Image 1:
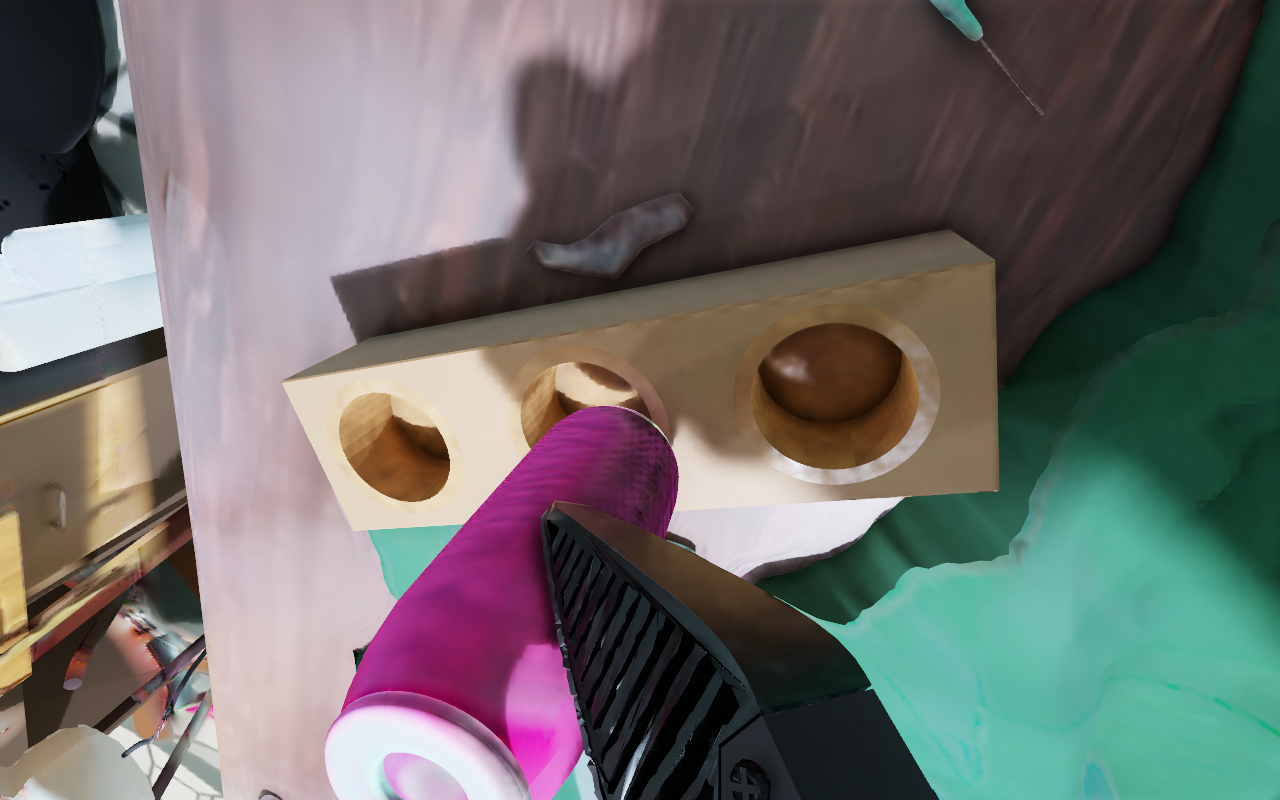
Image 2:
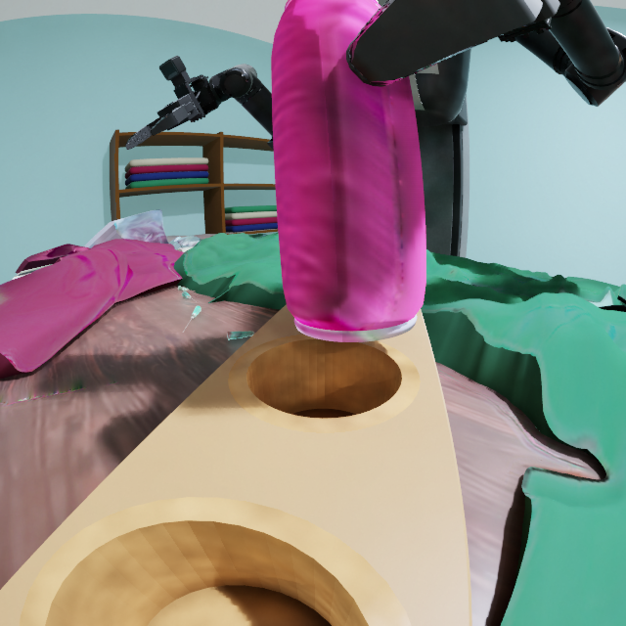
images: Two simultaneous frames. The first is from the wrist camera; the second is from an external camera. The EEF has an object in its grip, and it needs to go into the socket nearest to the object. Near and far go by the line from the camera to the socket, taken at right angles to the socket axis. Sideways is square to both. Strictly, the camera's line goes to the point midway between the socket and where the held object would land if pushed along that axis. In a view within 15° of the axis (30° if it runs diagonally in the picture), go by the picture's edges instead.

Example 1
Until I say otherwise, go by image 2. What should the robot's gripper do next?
Swing the object's back end 3 degrees right and 3 degrees toward the camera, pivoting on its leading end. Shift the object 8.8 mm left and 10.4 mm toward the camera. Then guide it straight in.
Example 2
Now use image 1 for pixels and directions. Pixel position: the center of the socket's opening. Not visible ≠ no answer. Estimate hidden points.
(585, 427)
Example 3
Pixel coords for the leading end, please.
(615, 462)
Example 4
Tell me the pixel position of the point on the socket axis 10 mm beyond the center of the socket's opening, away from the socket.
(574, 442)
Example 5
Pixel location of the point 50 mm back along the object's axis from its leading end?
(556, 561)
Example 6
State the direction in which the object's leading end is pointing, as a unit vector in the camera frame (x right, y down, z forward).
[0.22, -0.34, 0.92]
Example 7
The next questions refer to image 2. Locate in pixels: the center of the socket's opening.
(324, 369)
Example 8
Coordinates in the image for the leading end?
(355, 320)
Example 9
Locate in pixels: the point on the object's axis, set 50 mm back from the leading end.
(346, 150)
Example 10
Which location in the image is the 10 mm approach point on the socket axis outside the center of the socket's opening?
(324, 337)
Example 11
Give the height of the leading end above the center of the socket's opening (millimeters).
11.4 mm
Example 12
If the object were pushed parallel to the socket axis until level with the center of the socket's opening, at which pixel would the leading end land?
(354, 354)
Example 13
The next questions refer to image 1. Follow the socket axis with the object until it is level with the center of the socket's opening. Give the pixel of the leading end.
(625, 444)
